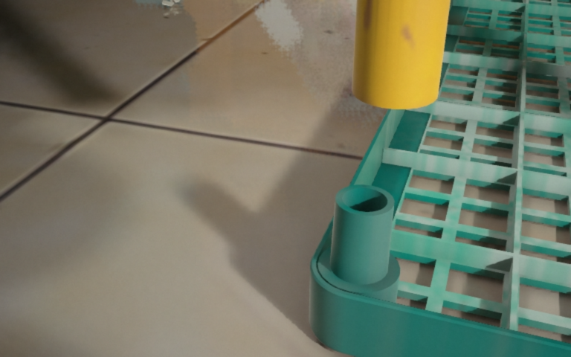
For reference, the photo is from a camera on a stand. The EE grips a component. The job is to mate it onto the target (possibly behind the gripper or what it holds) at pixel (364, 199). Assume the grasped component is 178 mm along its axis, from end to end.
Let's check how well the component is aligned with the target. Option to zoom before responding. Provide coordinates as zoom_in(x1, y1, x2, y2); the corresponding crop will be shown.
zoom_in(170, 0, 520, 350)
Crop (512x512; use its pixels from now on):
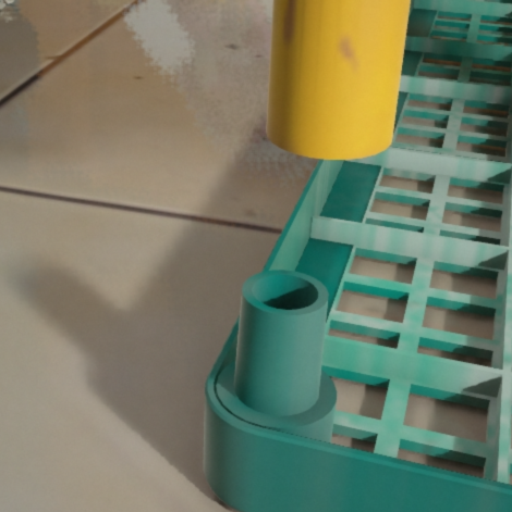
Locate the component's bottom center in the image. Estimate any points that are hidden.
x=328, y=134
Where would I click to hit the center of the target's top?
x=285, y=291
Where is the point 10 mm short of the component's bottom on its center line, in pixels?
x=334, y=72
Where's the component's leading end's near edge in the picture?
x=327, y=159
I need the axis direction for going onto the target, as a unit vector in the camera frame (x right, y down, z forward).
[-0.01, 0.87, 0.50]
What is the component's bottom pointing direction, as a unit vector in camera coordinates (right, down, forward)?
[0.00, 0.86, 0.51]
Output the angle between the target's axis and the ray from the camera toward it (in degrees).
58
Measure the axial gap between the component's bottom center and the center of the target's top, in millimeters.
33.0
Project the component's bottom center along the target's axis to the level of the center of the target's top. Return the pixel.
x=309, y=310
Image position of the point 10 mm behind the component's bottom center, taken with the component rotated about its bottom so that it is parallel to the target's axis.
x=335, y=72
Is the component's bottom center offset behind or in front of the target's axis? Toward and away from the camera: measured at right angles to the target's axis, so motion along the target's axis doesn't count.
In front
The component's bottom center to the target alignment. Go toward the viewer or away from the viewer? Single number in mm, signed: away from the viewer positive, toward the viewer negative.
5.5
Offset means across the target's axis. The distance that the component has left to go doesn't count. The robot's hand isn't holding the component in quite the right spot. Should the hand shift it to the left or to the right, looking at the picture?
It should shift it to the left.
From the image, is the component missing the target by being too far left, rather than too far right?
No
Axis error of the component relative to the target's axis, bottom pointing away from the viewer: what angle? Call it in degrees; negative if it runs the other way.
1
